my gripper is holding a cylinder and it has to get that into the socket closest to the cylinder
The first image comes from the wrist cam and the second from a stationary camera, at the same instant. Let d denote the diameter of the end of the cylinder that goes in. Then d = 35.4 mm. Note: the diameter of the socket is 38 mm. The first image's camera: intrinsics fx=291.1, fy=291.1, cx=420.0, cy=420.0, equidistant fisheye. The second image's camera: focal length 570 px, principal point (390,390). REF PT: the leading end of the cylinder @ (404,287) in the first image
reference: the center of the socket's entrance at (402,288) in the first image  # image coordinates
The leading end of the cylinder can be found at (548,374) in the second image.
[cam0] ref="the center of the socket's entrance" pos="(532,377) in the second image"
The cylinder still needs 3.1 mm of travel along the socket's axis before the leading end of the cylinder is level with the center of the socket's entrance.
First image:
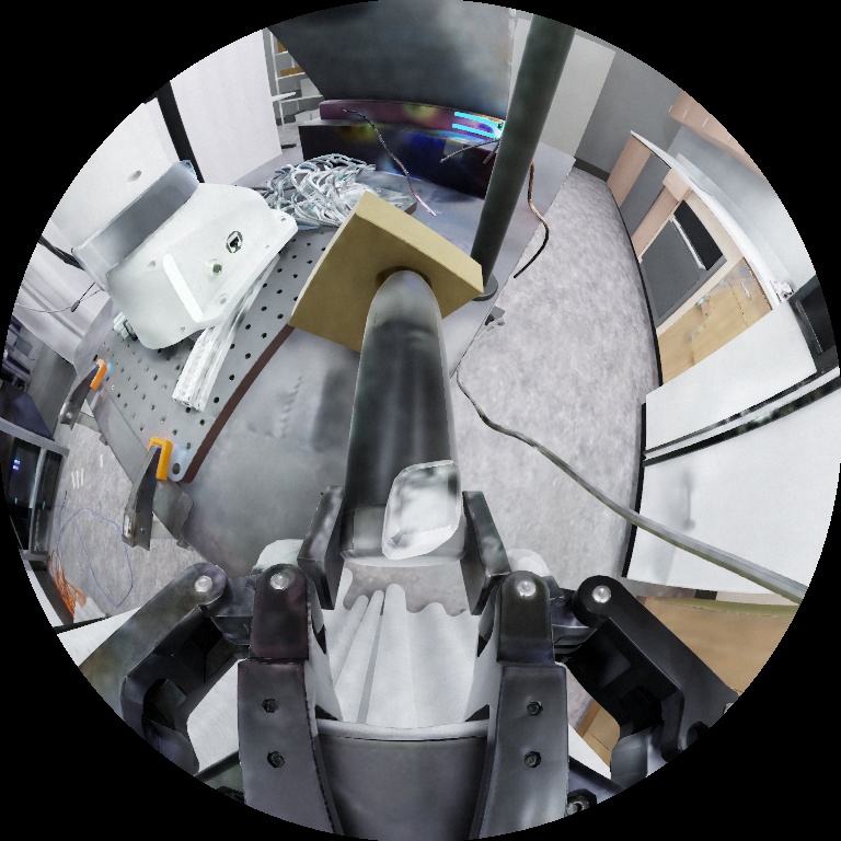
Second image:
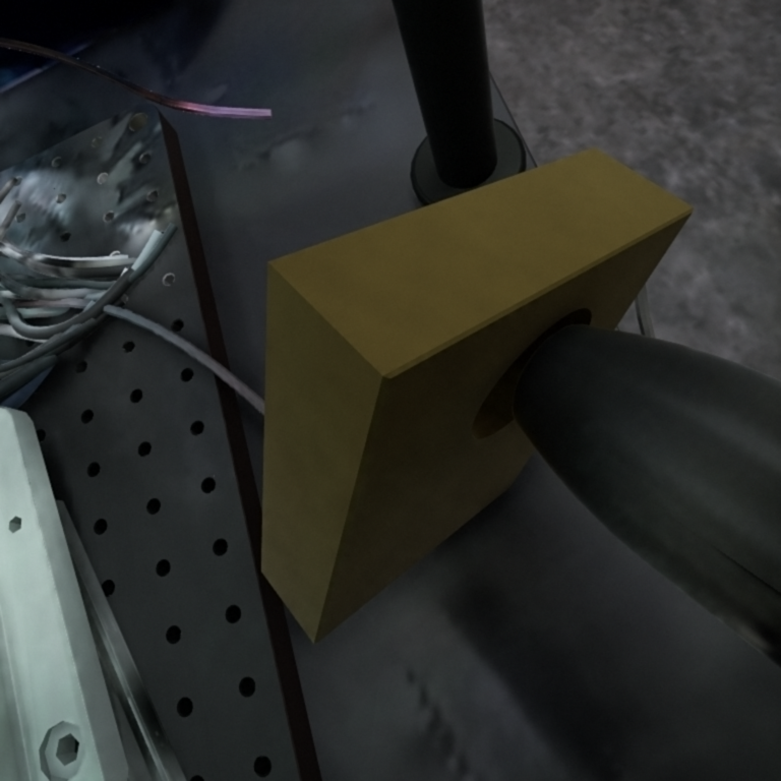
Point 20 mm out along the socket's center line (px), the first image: (398,311)
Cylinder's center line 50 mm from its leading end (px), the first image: (404,338)
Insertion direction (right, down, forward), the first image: [0.06, -0.94, 0.33]
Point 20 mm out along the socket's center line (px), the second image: (602,437)
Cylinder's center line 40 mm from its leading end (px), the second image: (728,485)
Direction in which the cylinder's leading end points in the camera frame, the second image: [-0.62, -0.50, 0.61]
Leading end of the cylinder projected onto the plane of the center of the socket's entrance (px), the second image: (537,365)
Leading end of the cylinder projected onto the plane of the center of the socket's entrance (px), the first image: (405,283)
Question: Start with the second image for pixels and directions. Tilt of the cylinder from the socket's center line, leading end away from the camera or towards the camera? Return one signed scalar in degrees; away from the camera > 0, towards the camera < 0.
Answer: 13
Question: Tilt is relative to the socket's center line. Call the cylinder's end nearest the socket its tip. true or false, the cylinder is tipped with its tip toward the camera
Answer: false
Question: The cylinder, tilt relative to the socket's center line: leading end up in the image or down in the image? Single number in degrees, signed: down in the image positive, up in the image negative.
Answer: 7
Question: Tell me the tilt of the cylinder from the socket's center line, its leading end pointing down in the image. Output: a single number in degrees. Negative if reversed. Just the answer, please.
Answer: 7
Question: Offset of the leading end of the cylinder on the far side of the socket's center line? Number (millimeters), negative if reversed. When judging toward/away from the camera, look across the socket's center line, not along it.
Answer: -3.7
